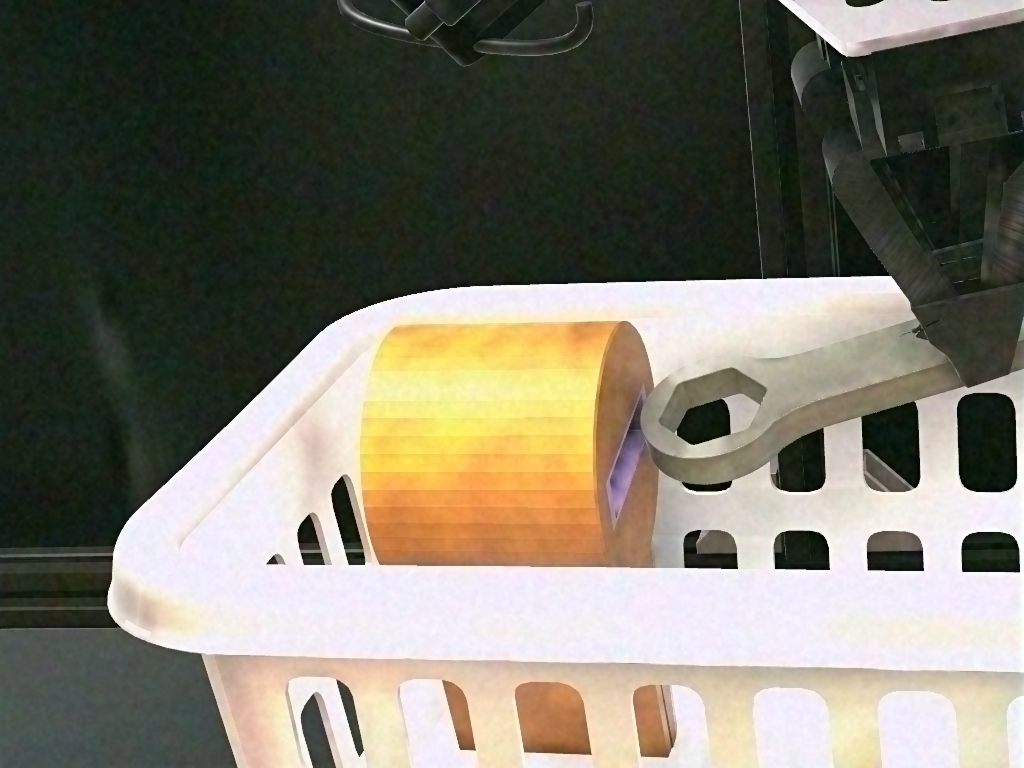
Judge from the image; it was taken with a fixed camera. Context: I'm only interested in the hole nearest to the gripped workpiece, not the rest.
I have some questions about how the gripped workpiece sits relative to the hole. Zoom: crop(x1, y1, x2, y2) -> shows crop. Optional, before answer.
crop(434, 170, 1024, 760)
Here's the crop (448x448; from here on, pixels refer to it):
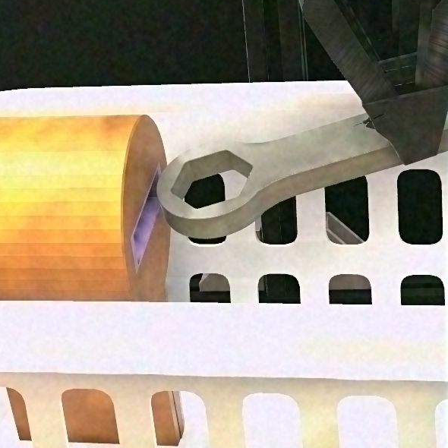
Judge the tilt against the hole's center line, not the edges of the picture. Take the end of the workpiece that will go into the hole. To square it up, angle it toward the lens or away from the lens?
Away from the lens
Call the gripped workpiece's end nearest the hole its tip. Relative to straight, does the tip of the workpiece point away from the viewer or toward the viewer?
toward
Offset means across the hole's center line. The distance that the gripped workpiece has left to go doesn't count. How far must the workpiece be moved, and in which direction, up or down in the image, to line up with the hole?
3.7 mm down
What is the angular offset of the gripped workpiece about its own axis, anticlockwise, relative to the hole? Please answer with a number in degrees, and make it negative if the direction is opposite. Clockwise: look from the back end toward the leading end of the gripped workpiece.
10
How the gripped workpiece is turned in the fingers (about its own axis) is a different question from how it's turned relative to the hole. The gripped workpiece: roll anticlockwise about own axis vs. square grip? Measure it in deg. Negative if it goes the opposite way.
11
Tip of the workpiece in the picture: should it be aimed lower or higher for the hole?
higher
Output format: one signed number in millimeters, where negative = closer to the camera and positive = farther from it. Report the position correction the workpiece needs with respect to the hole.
-8.3
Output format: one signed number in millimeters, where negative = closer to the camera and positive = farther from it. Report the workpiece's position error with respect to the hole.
8.3
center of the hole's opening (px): [148, 216]
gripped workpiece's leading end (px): [160, 204]
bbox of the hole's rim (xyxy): [133, 169, 161, 264]
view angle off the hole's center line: 76°
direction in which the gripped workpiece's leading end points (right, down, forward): [-0.95, 0.28, 0.13]
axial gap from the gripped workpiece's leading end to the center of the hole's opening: 2.1 mm
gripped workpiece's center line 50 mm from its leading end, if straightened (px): [313, 204]
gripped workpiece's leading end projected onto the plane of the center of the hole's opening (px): [154, 204]
